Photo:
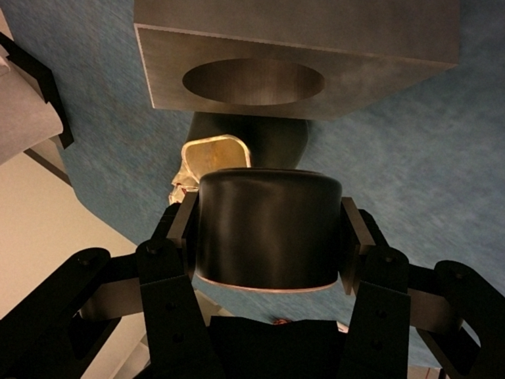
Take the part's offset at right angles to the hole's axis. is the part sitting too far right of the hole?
yes
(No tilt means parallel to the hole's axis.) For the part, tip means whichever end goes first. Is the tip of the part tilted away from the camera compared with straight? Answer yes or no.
yes
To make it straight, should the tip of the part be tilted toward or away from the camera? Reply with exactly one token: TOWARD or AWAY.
TOWARD
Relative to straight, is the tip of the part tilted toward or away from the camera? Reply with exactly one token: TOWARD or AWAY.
AWAY
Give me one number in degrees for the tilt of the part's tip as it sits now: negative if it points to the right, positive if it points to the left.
-2°
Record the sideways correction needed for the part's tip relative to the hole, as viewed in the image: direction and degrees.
Left, 2°
